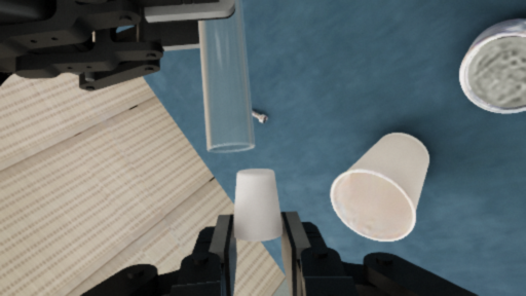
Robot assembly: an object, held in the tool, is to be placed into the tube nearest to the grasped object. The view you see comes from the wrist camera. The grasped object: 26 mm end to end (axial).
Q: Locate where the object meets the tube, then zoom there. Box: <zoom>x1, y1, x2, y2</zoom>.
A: <zoom>170, 110, 320, 260</zoom>
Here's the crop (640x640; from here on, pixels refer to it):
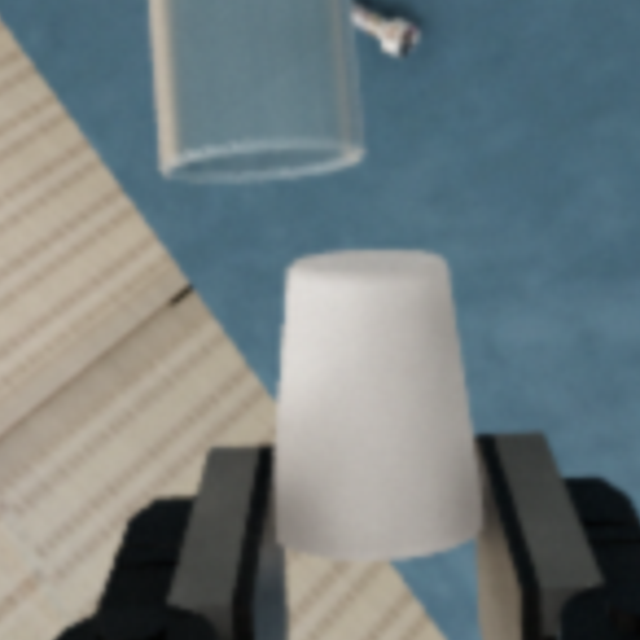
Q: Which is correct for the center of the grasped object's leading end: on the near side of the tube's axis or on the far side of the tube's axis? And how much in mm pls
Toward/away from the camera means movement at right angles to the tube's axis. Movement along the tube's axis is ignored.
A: Hard to tell from this view: probably between 14.0 mm to the near side and 1.0 mm to the near side. I'd look again from closer, or from another side.
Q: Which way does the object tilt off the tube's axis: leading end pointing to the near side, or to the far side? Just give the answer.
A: Near side
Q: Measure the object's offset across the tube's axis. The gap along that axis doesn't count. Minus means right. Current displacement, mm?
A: -9.4 mm
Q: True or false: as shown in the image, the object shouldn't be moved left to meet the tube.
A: False
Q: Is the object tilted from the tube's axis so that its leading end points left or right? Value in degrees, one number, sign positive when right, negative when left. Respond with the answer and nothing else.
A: 3
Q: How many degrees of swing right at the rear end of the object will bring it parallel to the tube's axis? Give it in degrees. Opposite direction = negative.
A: 3
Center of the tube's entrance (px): (264, 166)
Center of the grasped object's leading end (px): (367, 260)
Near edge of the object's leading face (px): (370, 272)
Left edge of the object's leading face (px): (287, 263)
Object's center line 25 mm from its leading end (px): (376, 516)
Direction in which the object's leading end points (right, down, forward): [-0.03, -1.00, -0.08]
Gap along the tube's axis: 11.4 mm
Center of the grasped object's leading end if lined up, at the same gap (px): (272, 277)
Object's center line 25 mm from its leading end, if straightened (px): (391, 527)
